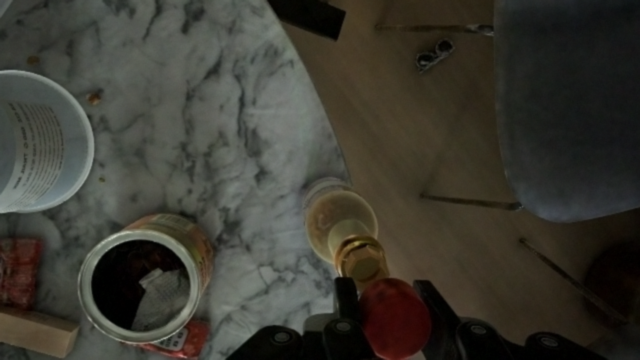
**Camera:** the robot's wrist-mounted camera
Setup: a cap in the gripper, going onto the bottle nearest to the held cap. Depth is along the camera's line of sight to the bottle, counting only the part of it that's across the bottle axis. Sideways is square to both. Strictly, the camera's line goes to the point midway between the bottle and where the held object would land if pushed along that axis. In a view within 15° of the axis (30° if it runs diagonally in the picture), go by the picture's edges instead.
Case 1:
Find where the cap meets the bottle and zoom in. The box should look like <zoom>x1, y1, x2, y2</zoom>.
<zoom>340, 240, 460, 360</zoom>
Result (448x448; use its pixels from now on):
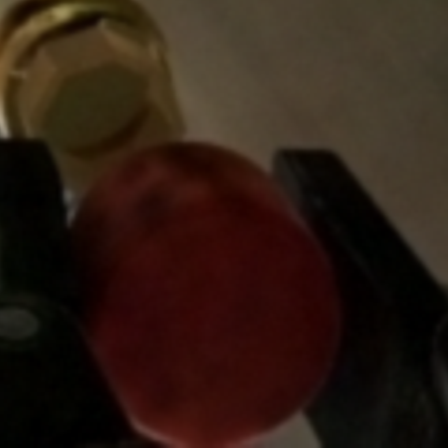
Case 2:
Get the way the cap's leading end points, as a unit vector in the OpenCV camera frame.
[-0.07, -0.14, 0.99]
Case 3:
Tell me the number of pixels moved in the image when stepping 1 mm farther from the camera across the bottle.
7.8
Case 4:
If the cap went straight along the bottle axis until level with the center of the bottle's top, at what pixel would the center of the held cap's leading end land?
(113, 139)
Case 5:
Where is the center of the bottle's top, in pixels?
(107, 127)
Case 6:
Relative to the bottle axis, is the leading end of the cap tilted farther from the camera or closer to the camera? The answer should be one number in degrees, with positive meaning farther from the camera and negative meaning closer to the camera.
-1
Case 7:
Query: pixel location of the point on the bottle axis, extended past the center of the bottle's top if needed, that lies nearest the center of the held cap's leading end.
(174, 243)
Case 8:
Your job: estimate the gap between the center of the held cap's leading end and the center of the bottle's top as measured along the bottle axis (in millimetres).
32.9 mm
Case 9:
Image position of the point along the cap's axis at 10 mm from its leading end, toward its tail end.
(207, 308)
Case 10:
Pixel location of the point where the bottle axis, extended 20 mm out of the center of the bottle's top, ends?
(144, 192)
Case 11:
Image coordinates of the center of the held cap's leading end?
(181, 258)
